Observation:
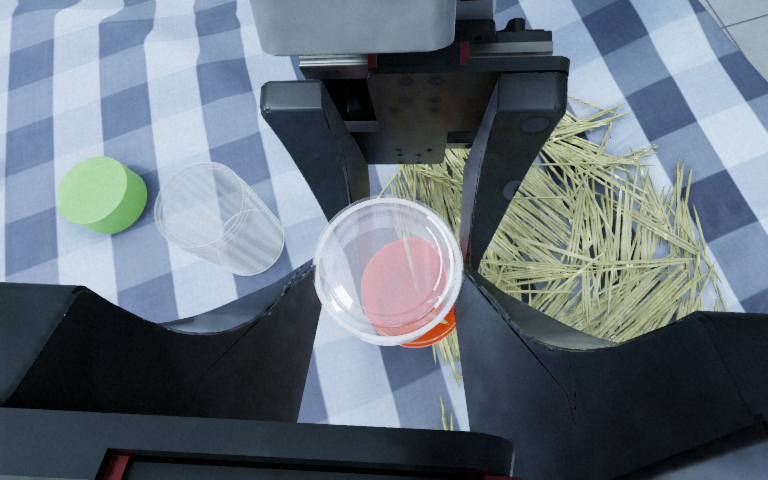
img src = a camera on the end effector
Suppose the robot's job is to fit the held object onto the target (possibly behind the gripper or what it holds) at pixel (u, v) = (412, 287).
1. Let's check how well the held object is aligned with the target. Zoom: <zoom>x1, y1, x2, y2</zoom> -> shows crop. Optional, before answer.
<zoom>260, 170, 490, 400</zoom>
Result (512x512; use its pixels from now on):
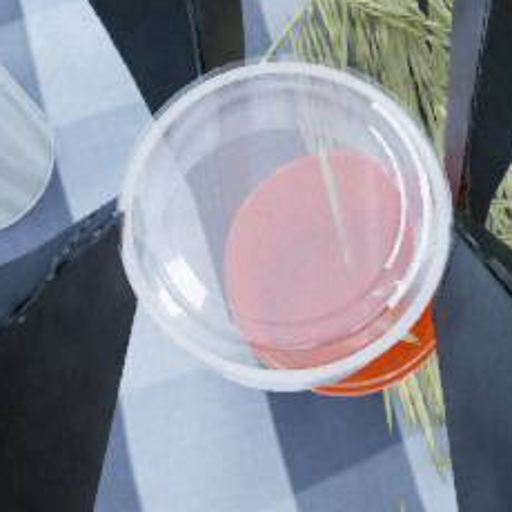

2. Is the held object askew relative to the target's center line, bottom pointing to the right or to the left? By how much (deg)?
Left, 5°

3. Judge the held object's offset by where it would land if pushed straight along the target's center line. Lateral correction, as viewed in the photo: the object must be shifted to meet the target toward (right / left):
Right

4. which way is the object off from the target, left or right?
left

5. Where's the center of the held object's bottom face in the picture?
[284, 251]

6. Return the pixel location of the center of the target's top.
[340, 262]

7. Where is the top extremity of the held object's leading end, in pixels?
[284, 123]

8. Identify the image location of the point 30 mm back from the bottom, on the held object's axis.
[284, 209]

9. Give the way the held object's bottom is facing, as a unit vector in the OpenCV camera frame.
[0.01, 0.30, 0.95]

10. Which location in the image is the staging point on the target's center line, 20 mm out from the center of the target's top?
[336, 239]

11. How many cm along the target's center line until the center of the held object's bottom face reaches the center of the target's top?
Can't tell exactly from nearly end-on: about 0 to 1.6 cm. A look from the side would help.

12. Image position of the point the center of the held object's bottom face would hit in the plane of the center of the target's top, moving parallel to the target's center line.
[290, 264]
